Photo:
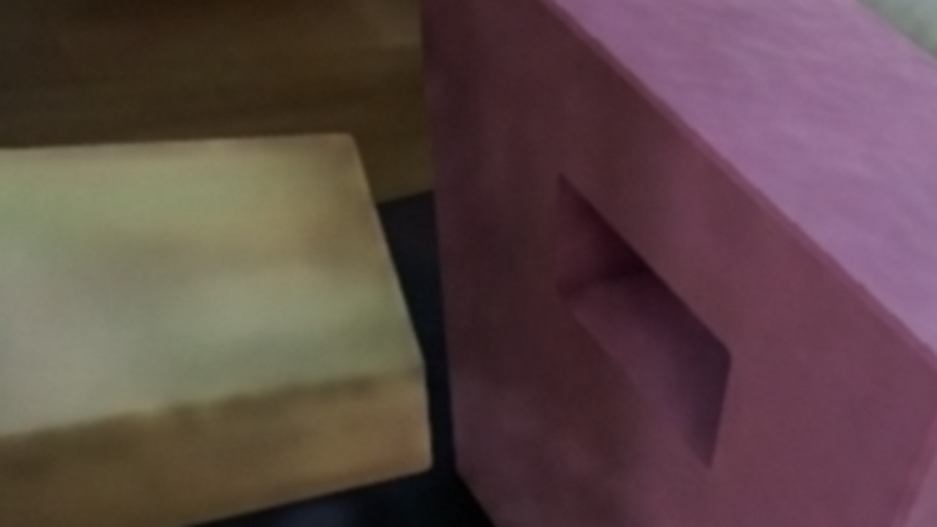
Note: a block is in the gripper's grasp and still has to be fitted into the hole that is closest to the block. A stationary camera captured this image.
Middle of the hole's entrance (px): (633, 319)
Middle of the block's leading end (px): (392, 298)
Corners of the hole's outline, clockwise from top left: (558, 169), (732, 353), (710, 472), (555, 293)
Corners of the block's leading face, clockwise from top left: (351, 129), (426, 364), (434, 472), (367, 249)
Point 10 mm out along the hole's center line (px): (520, 358)
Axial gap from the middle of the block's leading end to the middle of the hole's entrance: 1.51 cm
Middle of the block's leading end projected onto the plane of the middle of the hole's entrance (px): (570, 250)

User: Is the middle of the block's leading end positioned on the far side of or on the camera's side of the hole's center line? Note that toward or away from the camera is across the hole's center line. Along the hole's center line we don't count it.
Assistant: Far side

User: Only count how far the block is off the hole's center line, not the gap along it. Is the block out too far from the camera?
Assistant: Yes

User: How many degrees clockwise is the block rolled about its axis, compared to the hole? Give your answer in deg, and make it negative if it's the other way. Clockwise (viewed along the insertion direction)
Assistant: 6

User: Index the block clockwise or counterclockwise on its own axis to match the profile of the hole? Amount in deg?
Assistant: Counterclockwise, 6°

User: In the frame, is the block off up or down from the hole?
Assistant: up

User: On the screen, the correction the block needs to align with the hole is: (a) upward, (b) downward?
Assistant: (b) downward

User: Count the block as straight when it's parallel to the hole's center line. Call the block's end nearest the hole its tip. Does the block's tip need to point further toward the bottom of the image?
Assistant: No

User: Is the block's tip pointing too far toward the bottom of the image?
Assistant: Yes

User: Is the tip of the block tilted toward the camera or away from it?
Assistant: toward

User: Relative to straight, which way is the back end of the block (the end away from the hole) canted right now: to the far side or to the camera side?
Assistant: Far side
